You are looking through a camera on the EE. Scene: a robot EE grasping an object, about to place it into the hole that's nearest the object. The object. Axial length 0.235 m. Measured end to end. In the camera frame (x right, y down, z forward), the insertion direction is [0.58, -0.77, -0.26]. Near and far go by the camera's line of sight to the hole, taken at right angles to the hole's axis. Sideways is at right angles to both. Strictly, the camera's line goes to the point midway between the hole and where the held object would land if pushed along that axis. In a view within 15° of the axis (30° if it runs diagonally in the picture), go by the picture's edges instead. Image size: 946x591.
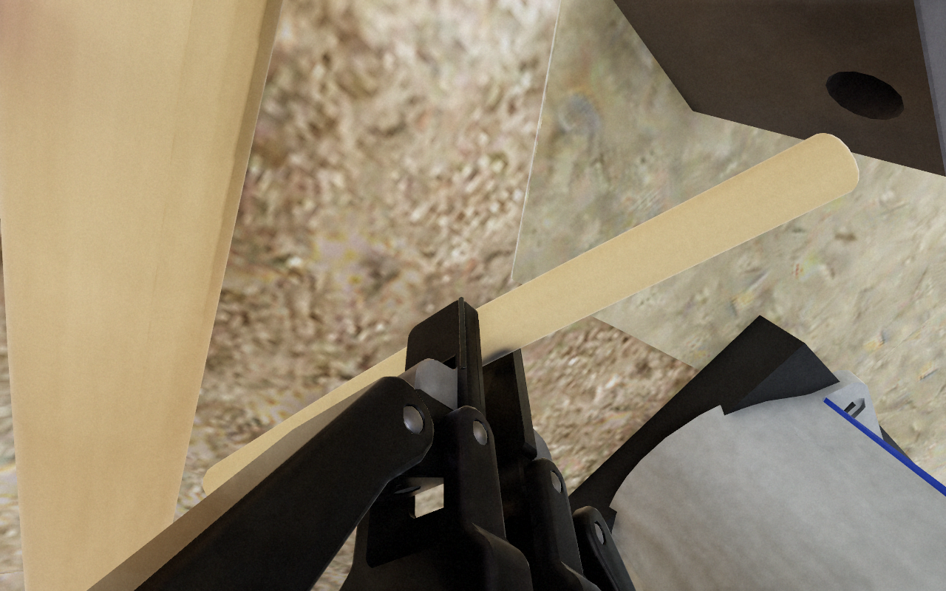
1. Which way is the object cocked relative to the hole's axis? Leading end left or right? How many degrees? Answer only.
23 degrees right

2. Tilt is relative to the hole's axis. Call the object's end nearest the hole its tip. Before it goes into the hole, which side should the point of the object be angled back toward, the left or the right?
It should be angled back toward the left.

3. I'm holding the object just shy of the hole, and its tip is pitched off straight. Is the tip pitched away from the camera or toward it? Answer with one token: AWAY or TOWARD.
TOWARD

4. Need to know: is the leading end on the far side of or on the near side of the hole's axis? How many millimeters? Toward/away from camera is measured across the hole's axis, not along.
3 mm to the near side

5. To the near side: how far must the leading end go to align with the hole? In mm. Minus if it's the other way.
-3

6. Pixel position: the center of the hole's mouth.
[863, 96]

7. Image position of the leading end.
[841, 158]

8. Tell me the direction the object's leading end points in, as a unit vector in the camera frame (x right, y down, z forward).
[0.79, -0.46, -0.41]

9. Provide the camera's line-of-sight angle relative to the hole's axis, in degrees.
64

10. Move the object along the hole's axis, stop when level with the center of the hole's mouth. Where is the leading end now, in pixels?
[895, 101]
